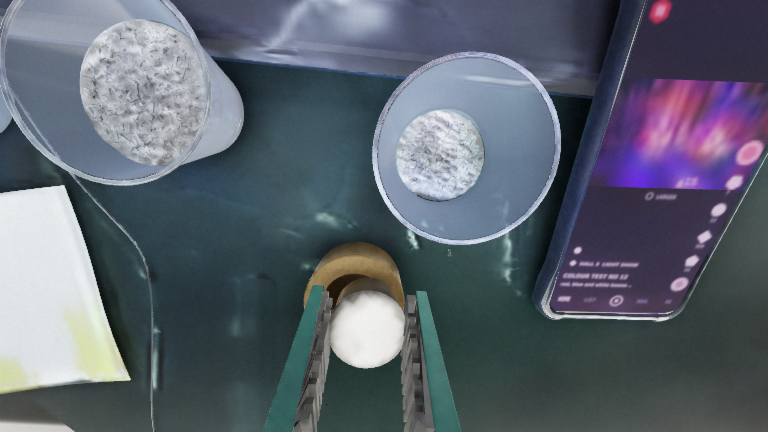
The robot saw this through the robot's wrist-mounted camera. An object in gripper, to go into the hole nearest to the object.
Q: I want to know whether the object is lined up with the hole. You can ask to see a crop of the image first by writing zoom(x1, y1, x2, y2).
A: zoom(290, 210, 450, 370)
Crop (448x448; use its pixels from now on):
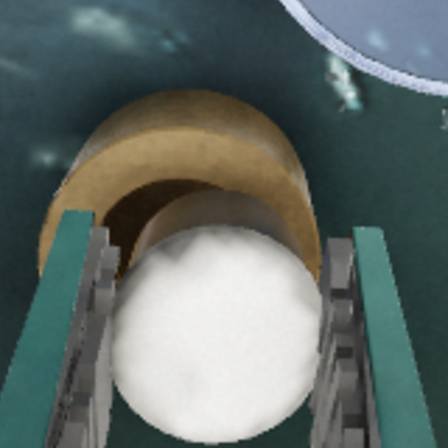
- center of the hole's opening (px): (180, 263)
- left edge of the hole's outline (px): (89, 256)
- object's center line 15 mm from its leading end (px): (217, 315)
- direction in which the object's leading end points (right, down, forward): [-0.05, -0.09, 0.99]
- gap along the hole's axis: 3.2 mm
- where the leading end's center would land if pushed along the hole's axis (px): (218, 262)
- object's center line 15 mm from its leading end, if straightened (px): (215, 323)

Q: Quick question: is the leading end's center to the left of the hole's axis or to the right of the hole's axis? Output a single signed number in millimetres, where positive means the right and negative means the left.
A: +6.2

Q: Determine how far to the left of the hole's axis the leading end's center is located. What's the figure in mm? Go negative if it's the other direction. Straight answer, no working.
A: -6.2

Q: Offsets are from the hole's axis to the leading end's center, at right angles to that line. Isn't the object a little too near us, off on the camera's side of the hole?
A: Yes

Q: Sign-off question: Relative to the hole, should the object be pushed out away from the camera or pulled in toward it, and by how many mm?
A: Out away from the camera, 0.8 mm

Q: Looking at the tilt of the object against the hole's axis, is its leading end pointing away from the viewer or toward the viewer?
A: away

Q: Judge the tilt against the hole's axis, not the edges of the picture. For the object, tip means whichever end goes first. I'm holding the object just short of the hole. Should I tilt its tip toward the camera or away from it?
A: Toward the camera.
